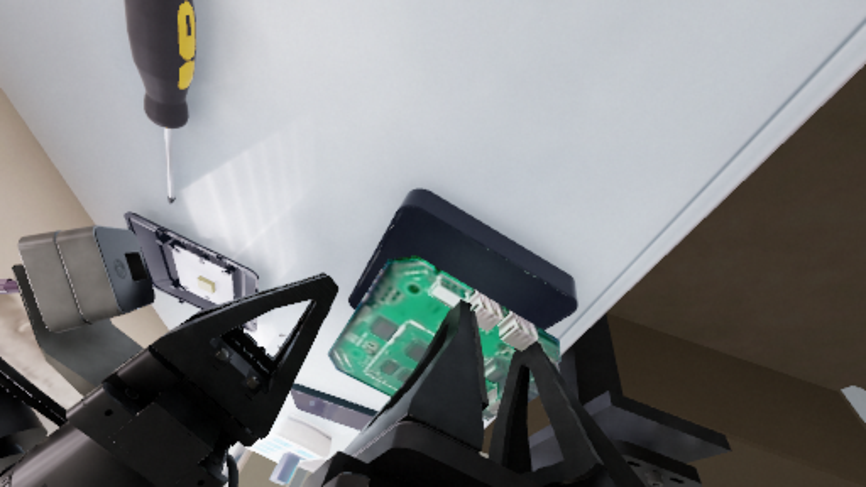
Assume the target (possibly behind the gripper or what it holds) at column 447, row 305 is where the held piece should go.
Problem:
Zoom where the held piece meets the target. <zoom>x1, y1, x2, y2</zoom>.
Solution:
<zoom>250, 60, 670, 480</zoom>
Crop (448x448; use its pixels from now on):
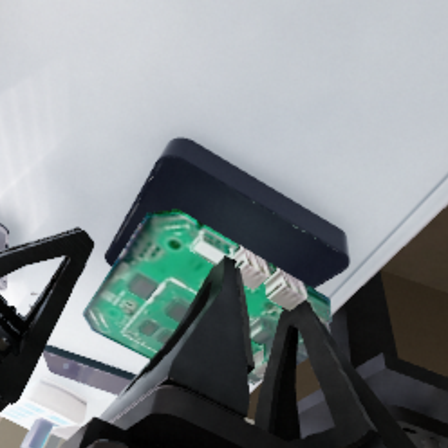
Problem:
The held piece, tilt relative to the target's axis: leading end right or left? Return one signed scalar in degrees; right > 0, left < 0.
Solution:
-4
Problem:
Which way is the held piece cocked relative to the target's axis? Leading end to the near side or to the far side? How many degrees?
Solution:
11 degrees to the far side
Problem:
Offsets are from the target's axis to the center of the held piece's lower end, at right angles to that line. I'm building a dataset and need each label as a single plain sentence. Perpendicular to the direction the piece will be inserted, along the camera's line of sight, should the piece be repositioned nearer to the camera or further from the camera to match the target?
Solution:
It should be repositioned nearer to the camera.
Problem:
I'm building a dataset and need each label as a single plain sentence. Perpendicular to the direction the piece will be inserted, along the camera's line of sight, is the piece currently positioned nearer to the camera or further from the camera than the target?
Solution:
It is positioned further from the camera.
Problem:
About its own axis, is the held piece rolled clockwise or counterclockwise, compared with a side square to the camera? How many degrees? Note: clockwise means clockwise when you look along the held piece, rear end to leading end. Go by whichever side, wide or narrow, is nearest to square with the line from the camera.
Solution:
24 degrees clockwise
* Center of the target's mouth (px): (210, 261)
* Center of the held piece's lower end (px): (197, 315)
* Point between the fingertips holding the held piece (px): (259, 284)
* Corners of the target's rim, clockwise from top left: (165, 150), (355, 261), (238, 332), (102, 261)
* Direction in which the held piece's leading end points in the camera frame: [0.15, -0.50, 0.85]
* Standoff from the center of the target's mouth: 30 mm
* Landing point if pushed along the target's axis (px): (210, 269)
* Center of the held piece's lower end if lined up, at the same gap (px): (197, 307)
